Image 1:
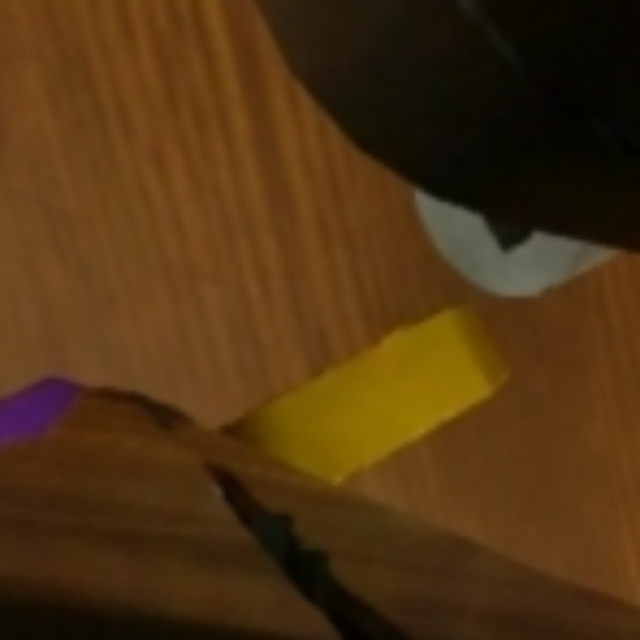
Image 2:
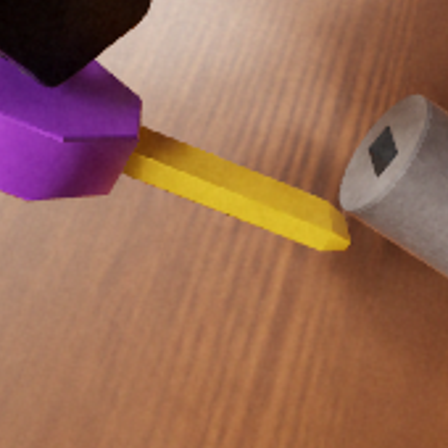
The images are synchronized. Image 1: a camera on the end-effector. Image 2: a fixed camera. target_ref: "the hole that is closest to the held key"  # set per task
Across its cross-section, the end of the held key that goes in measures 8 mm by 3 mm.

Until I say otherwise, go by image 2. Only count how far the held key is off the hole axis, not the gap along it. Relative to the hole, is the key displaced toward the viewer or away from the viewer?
Toward the viewer

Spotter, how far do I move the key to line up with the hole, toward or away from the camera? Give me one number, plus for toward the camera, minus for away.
-7 mm

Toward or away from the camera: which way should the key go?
Away from the camera

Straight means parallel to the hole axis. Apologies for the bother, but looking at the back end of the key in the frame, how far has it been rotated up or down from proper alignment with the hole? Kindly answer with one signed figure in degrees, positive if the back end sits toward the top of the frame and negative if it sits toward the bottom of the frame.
-10°

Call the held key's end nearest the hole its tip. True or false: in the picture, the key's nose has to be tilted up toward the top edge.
False

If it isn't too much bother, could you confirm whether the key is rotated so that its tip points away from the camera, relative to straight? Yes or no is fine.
No

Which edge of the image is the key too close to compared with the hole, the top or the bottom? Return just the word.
bottom

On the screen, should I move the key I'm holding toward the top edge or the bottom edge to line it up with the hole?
top

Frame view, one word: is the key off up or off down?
down
